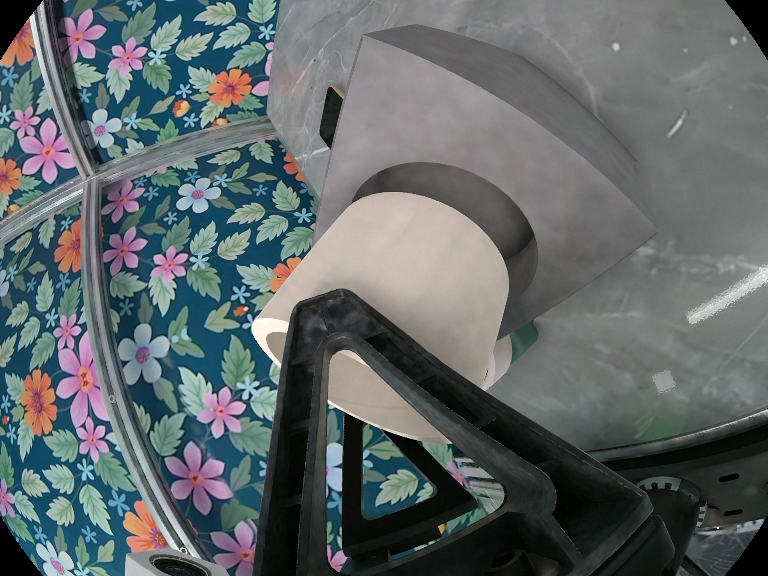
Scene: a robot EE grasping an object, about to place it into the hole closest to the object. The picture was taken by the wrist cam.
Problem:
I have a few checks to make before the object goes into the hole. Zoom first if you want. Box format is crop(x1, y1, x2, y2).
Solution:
crop(180, 30, 620, 470)
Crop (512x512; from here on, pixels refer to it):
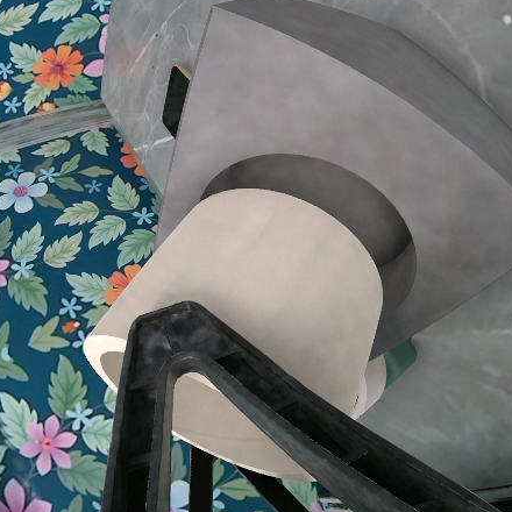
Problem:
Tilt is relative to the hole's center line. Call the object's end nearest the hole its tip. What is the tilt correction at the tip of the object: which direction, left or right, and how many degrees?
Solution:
Left, 2°
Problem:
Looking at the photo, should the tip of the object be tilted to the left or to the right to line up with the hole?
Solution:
To the left.
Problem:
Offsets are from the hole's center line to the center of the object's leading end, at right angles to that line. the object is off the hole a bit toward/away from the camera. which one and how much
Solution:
away, 9.8 mm
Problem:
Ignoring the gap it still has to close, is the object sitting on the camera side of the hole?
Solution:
No
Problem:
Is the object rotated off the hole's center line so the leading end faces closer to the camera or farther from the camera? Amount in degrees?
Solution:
0 deg
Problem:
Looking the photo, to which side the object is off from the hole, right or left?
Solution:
Left
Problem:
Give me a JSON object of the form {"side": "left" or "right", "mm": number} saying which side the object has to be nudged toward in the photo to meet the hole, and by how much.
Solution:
{"side": "right", "mm": 4.8}
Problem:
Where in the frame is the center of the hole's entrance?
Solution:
(299, 258)
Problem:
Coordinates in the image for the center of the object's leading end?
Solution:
(274, 282)
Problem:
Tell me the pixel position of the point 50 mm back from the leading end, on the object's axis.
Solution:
(212, 399)
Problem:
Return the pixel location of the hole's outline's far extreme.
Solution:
(272, 315)
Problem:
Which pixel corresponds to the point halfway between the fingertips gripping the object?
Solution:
(191, 389)
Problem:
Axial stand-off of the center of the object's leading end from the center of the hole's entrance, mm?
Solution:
7.3 mm
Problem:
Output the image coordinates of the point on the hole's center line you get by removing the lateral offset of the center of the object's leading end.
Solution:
(294, 272)
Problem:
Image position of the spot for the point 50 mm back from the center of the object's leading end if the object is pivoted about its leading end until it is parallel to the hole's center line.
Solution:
(218, 402)
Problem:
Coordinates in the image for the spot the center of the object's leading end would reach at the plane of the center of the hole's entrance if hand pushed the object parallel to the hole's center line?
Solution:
(280, 269)
